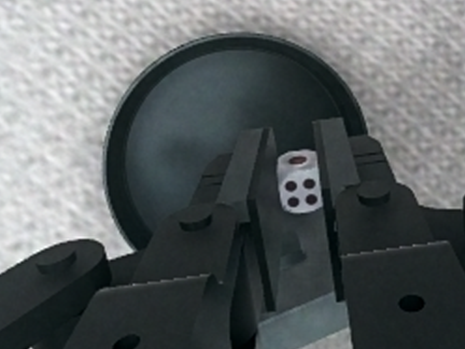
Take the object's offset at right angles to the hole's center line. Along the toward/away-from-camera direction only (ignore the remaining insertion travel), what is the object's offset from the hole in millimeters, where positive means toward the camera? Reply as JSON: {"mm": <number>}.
{"mm": -2.3}

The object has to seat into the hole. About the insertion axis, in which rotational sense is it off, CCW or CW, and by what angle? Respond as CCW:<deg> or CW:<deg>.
CW:13

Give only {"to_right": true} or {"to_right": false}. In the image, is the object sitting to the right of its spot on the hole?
{"to_right": true}

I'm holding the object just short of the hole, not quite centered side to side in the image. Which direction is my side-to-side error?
Rightward.

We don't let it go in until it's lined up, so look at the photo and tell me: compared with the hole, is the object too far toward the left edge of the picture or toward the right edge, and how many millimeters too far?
Toward the right edge, 10.0 mm

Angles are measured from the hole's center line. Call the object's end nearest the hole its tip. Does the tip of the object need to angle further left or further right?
Further right

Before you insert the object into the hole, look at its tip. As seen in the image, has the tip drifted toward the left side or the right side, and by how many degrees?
The left side, 8 degrees
